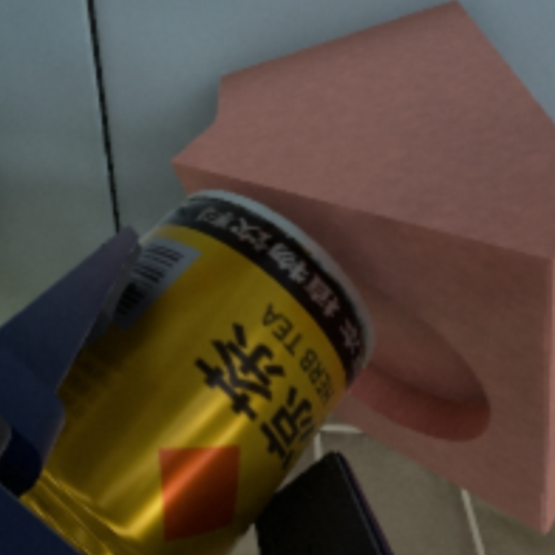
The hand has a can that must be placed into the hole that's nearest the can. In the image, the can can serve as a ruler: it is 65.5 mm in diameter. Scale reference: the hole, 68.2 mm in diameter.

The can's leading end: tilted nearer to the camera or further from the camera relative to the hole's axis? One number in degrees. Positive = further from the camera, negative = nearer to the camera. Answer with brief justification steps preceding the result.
If it were straight, the can would be seen about 67° from end-on
It's seen about 65° from end-on
Its back end leans 67 - 65 = 2° nearer to the camera, so its leading end points further from the camera
Answer: +2

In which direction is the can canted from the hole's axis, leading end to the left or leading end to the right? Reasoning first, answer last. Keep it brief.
Leading end at [270, 285]
50 mm back along its center line: [144, 429]
If it were straight, that would be at [140, 426]
The difference has a component of 5.6 px to the right
At about 4.17 px/mm, that's 5.6 / 4.17 = 1.3 mm
Its back end leans asin(1.3 / 50) = 1° that way, so its leading end points to the left
Answer: Left

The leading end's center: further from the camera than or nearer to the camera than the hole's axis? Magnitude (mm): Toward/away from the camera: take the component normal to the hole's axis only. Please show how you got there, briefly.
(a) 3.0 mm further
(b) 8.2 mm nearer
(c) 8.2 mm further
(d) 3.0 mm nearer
Leading end at [270, 285], hole at [370, 356]
Gap along the axis ≈ 6.5 mm
Pushed straight in, it lands at [284, 269]
Its miss has a component of 12.4 px nearer to the camera
Scale that way ≈ 1.52 px/mm
Offset = 12.4 / 1.52 = 8.2 mm
Answer: b
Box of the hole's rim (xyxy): [274, 265, 491, 441]
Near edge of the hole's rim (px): [422, 318]
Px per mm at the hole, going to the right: 3.7
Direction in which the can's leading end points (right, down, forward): [0.62, -0.68, 0.39]
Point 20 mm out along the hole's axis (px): [328, 411]
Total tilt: 2 degrees
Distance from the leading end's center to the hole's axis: 34.4 mm
